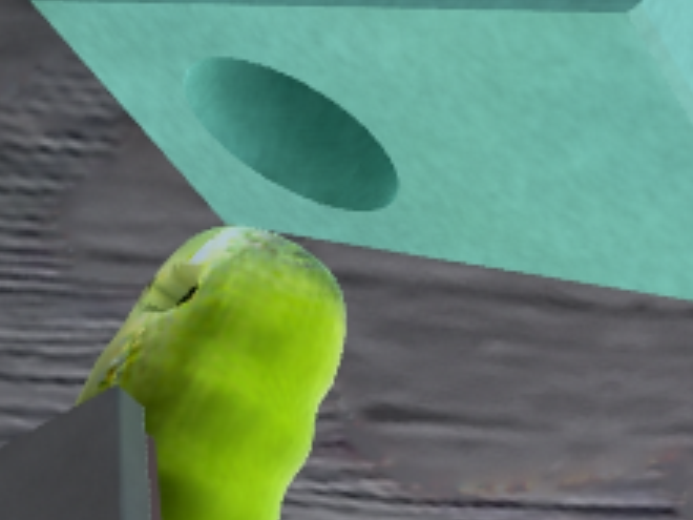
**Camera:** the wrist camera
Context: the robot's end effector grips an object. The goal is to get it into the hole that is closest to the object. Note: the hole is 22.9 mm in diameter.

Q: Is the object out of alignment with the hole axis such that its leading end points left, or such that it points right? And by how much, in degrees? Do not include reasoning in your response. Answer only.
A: 5° left
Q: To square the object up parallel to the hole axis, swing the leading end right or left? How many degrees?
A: 5° right
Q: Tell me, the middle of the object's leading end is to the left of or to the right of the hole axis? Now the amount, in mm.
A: 5.0 mm right
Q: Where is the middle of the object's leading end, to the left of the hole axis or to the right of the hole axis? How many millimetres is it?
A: 5.0 mm right
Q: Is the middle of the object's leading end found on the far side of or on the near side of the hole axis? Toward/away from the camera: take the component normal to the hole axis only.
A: Near side
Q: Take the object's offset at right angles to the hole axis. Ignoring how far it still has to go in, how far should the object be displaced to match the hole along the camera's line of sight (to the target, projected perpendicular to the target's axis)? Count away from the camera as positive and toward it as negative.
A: +3.4 mm
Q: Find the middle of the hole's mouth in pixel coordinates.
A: (288,136)
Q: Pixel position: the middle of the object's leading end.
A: (280,252)
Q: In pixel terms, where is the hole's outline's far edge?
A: (264,177)
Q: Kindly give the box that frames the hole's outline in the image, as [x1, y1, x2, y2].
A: [183, 57, 398, 210]
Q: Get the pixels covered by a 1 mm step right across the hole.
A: 10.6
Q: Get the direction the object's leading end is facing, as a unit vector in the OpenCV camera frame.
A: [0.46, -0.85, 0.25]
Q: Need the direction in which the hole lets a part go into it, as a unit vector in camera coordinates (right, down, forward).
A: [0.54, -0.81, 0.25]
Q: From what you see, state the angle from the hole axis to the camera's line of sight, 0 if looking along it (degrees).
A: 66
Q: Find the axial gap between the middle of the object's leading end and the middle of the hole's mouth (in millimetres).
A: 11.6
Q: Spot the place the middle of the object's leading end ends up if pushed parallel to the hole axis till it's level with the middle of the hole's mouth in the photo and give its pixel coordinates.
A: (342,151)
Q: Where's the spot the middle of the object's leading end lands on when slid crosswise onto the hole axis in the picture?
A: (226,234)
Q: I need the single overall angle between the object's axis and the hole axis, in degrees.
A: 5
